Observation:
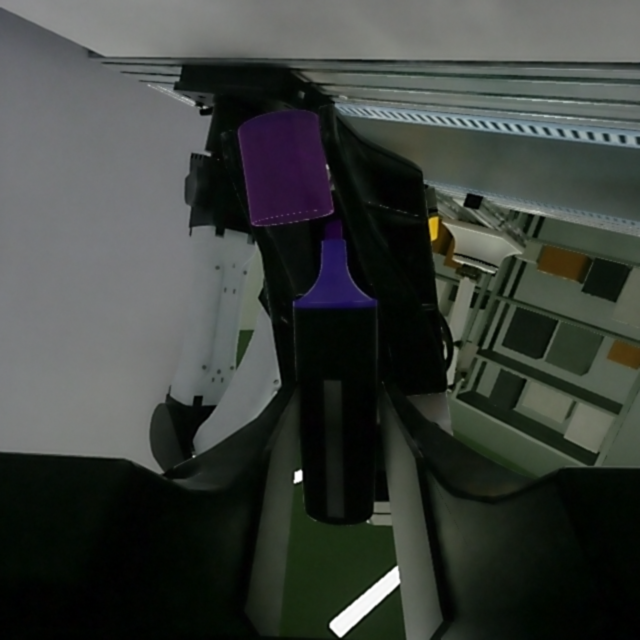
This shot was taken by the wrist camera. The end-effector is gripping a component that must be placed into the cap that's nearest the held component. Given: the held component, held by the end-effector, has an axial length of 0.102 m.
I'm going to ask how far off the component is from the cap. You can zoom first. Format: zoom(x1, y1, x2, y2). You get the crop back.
zoom(210, 110, 520, 420)
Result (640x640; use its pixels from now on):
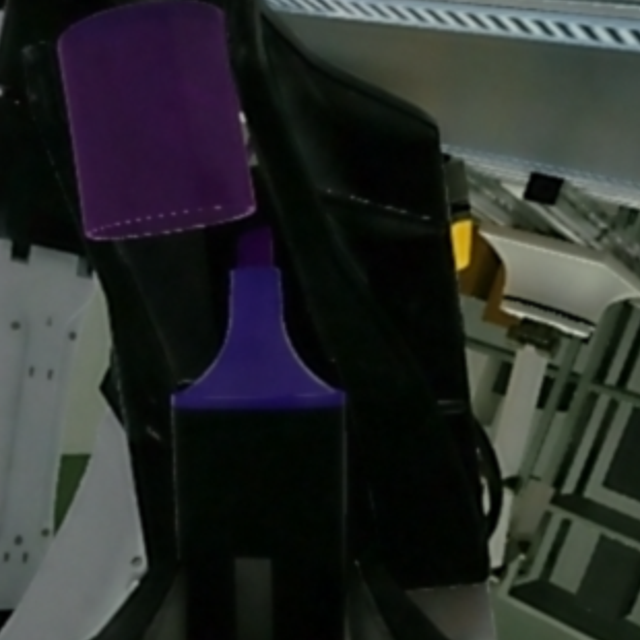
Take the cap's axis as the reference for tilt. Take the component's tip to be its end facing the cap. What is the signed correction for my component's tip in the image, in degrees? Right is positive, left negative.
-7°
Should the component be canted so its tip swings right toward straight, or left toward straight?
Left
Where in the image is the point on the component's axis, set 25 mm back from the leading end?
[258, 386]
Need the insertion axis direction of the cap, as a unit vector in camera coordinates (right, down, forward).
[-0.15, -0.99, -0.07]
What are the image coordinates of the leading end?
[255, 226]
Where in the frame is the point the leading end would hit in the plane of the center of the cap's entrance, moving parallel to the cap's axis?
[252, 209]
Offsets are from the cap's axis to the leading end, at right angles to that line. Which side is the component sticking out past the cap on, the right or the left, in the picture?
right
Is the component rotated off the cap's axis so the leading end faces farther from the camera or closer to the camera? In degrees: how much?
3 degrees closer
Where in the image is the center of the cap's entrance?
[170, 223]
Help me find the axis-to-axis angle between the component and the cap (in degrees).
8
